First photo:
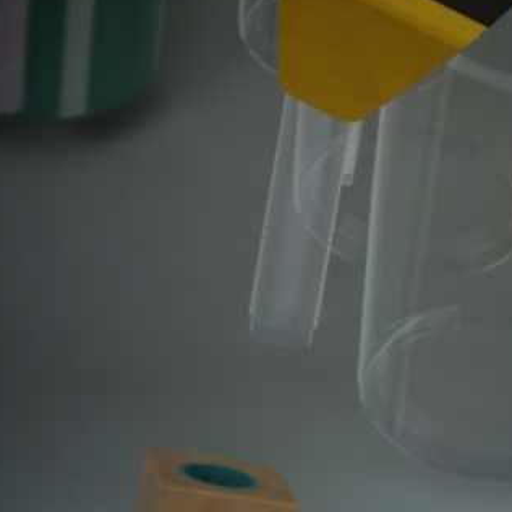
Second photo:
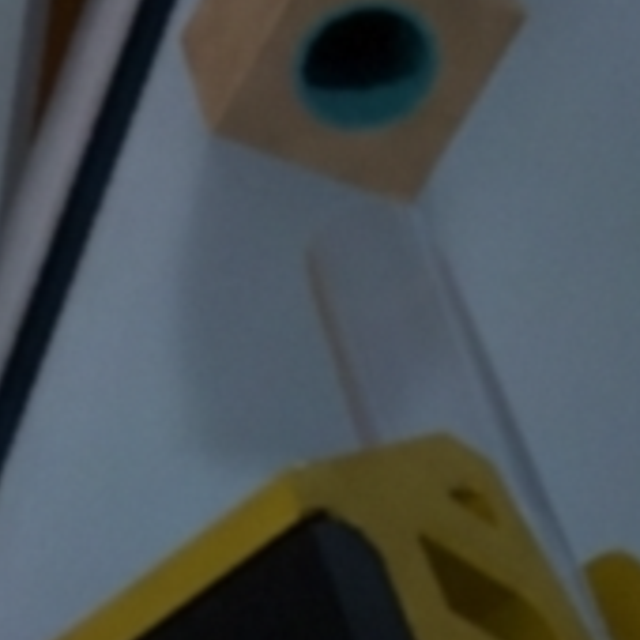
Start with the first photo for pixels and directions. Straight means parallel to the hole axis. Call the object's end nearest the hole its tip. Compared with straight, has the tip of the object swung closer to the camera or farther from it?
farther

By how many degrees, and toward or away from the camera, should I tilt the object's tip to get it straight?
4 degrees, toward the camera.

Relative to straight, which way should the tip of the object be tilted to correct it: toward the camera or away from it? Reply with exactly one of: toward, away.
toward

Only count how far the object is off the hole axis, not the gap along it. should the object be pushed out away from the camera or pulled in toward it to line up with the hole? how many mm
pushed out away from the camera, 2.5 mm

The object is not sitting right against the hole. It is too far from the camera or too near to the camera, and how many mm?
Too near to the camera, by 2.5 mm.

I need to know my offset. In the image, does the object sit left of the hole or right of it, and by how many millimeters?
Right of it, 5.6 mm

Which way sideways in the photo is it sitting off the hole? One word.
right

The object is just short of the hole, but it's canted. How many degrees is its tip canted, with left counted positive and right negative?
-2°

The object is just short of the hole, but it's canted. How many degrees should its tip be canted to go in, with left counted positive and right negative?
+2°

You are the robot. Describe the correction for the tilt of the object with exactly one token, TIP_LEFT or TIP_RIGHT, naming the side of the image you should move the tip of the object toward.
TIP_LEFT
